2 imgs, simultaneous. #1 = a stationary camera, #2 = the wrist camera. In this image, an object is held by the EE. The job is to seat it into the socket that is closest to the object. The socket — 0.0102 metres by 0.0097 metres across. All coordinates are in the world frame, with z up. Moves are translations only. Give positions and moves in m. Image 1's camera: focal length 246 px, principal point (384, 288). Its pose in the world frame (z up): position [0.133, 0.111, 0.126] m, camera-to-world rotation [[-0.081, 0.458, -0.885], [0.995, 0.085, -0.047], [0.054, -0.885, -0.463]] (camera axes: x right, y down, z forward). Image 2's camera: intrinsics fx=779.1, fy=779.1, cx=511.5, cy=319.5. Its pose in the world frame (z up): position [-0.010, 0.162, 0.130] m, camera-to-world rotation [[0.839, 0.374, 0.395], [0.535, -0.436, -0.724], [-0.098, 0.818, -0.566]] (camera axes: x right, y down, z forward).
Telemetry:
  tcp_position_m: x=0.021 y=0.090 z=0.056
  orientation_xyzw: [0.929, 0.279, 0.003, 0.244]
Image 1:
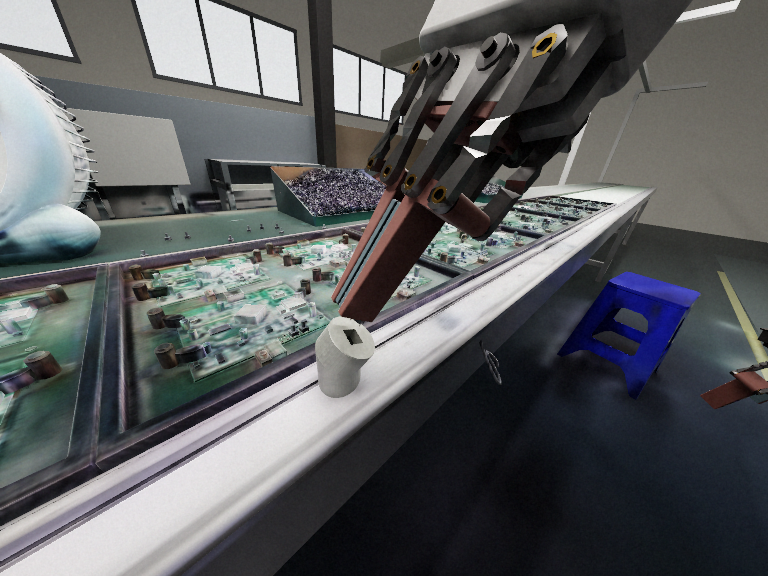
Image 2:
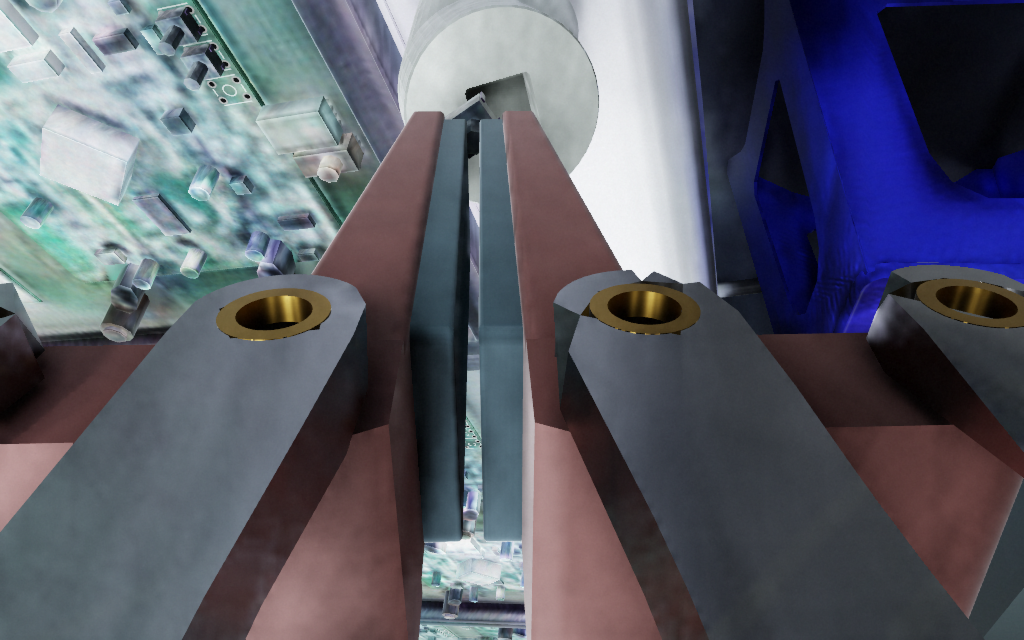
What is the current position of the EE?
x=0.021 y=0.090 z=0.056
